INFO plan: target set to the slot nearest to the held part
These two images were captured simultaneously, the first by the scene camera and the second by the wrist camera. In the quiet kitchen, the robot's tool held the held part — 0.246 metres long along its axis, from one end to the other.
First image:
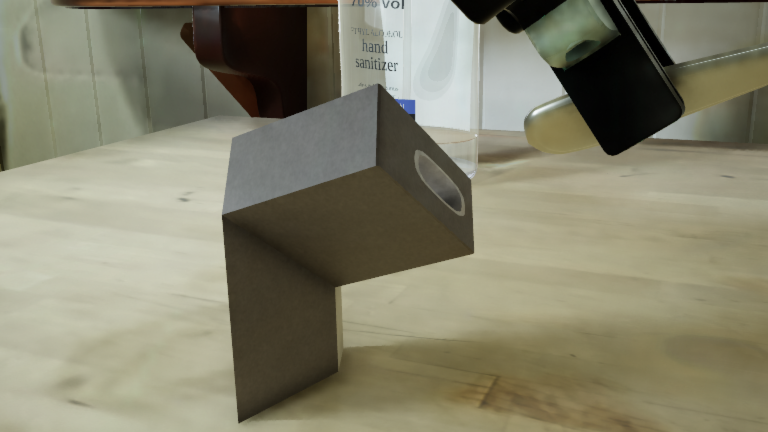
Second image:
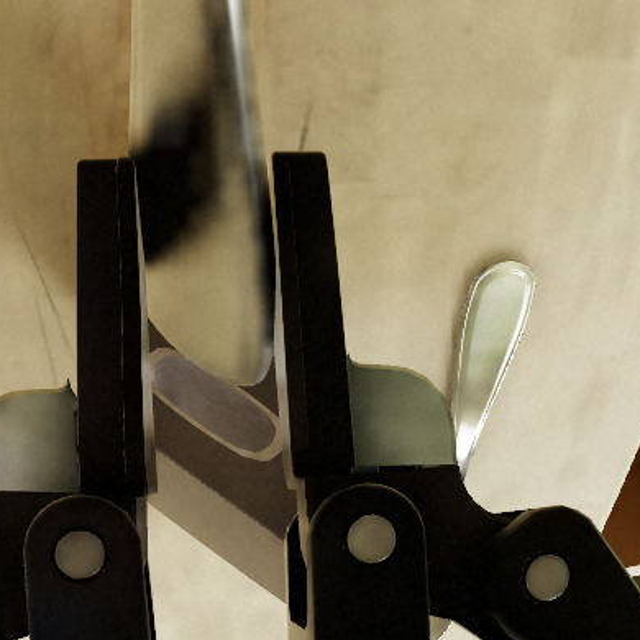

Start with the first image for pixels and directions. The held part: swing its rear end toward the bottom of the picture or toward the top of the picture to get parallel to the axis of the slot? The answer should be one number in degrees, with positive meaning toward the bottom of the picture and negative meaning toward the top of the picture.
0
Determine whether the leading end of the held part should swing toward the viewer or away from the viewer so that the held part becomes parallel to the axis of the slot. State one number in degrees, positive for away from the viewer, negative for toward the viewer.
-1
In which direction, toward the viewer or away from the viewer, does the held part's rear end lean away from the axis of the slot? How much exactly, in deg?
1° toward
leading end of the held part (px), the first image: [527, 137]
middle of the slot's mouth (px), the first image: [441, 184]
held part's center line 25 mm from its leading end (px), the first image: [615, 110]
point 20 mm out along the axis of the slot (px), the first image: [502, 166]
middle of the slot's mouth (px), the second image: [212, 402]
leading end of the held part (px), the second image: [206, 358]
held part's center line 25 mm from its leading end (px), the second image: [200, 269]
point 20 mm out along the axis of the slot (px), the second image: [207, 353]
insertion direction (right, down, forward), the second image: [0.04, 0.57, 0.82]
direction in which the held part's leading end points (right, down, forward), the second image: [0.02, 0.57, 0.82]
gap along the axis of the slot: 30 mm
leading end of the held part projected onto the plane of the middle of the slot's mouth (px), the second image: [213, 430]
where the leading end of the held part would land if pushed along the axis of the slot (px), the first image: [434, 165]
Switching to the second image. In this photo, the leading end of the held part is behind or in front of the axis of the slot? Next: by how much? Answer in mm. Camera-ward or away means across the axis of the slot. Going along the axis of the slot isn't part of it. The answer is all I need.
6 mm in front
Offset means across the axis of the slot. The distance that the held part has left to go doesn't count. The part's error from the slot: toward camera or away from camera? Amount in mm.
Toward camera, 6 mm.
